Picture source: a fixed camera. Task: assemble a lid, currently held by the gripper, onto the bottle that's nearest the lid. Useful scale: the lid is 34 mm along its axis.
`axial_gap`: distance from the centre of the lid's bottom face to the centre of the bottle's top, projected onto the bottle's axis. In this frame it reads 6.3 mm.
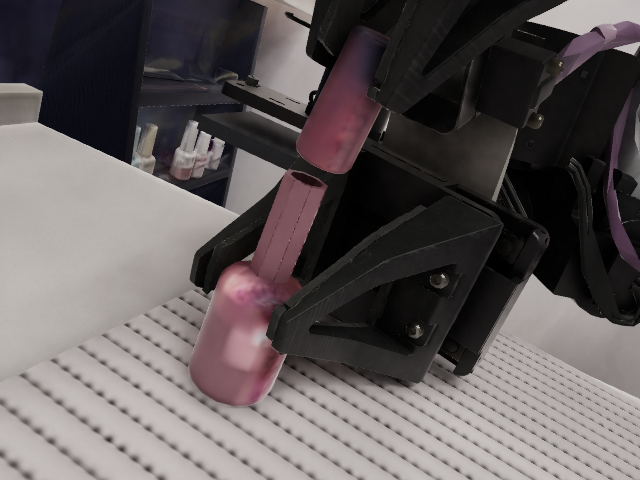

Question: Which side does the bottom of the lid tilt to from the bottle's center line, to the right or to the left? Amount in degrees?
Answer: 5° left

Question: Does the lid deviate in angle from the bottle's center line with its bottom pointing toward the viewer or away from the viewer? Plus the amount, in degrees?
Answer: 10° away
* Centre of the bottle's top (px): (306, 179)
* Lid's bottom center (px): (322, 158)
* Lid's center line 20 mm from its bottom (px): (356, 90)
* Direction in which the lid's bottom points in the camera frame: [-0.42, 0.77, 0.49]
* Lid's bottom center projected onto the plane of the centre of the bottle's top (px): (313, 179)
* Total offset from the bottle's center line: 2.6 mm
